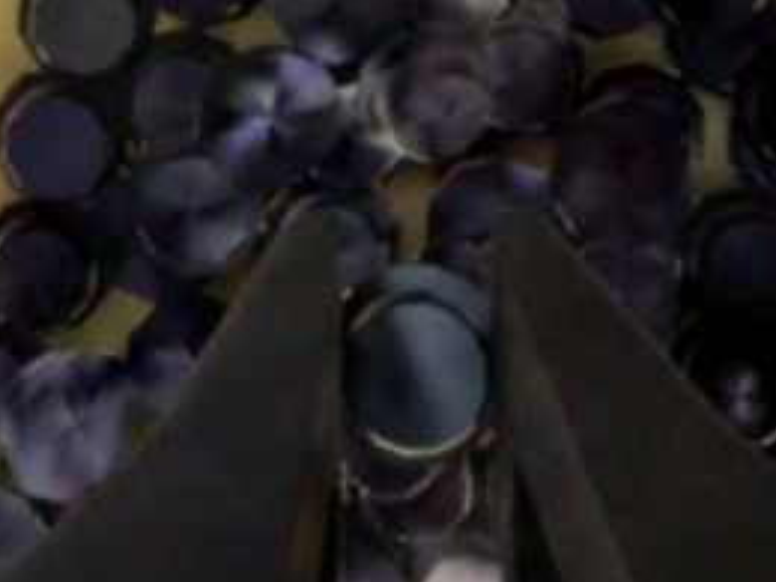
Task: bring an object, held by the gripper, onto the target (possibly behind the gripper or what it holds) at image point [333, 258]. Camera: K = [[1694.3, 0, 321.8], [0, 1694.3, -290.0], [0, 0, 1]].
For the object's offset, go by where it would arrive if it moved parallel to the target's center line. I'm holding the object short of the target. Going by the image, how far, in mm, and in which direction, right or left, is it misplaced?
4.9 mm, right
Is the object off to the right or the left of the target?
It's off to the right.
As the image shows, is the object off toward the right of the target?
Yes
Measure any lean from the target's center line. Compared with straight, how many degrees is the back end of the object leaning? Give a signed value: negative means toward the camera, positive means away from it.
-13°
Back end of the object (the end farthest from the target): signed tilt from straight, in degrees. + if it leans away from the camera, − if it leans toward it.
-13°
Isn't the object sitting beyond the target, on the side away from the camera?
No
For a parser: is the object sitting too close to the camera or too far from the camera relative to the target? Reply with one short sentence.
It is too close to the camera.
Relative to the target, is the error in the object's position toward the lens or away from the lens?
Toward the lens
